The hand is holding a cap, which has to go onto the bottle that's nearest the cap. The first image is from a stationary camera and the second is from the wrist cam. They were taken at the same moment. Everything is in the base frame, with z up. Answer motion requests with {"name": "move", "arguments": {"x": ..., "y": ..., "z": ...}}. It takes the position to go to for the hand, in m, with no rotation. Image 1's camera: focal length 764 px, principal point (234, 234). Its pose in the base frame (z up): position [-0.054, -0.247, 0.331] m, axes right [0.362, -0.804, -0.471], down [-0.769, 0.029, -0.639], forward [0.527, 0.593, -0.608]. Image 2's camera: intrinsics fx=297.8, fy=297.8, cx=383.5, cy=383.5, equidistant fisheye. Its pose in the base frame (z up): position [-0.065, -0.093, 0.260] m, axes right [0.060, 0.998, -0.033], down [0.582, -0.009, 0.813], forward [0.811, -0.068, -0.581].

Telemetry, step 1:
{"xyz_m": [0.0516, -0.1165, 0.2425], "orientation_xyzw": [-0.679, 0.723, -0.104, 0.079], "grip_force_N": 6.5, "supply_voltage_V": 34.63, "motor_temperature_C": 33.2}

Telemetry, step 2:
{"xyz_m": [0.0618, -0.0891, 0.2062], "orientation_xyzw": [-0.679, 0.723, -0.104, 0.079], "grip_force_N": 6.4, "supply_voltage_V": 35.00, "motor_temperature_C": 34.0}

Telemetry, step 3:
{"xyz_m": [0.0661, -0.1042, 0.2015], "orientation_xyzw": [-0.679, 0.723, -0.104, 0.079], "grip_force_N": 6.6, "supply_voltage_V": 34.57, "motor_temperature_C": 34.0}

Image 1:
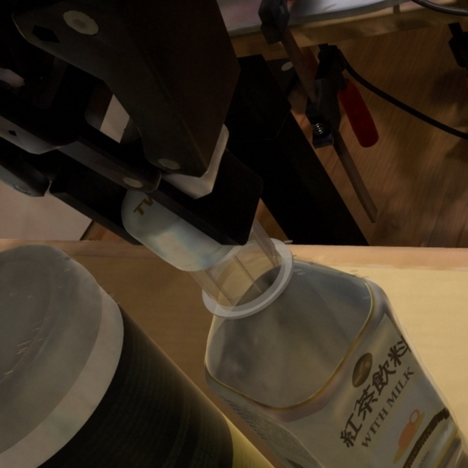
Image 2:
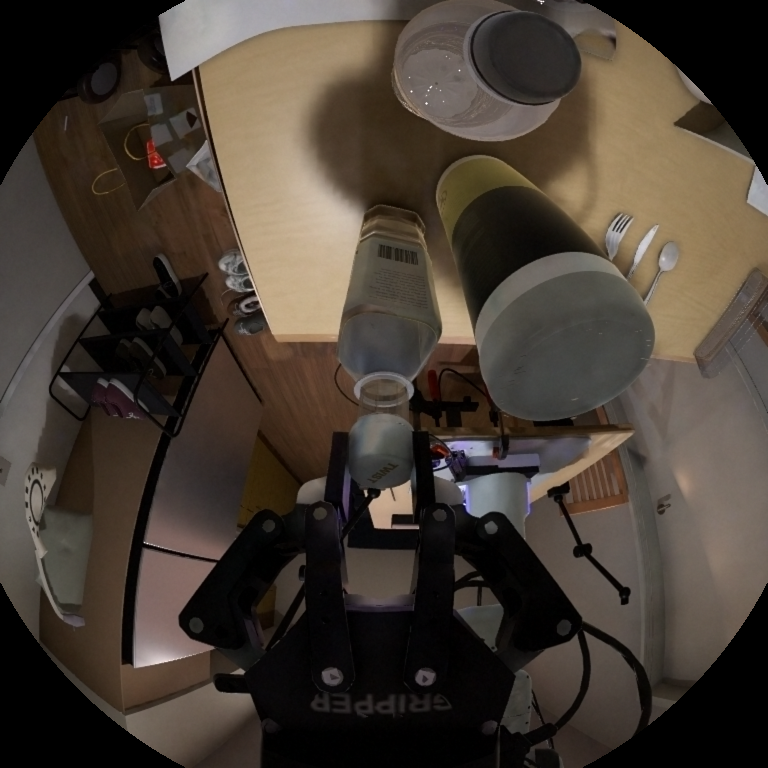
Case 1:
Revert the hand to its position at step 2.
{"name": "move", "arguments": {"x": 0.0618, "y": -0.0891, "z": 0.2062}}

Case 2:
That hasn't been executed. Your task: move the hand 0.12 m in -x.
{"name": "move", "arguments": {"x": -0.0539, "y": -0.1042, "z": 0.2015}}

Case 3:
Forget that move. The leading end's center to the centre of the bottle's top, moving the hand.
{"name": "move", "arguments": {"x": 0.0663, "y": -0.1041, "z": 0.1952}}
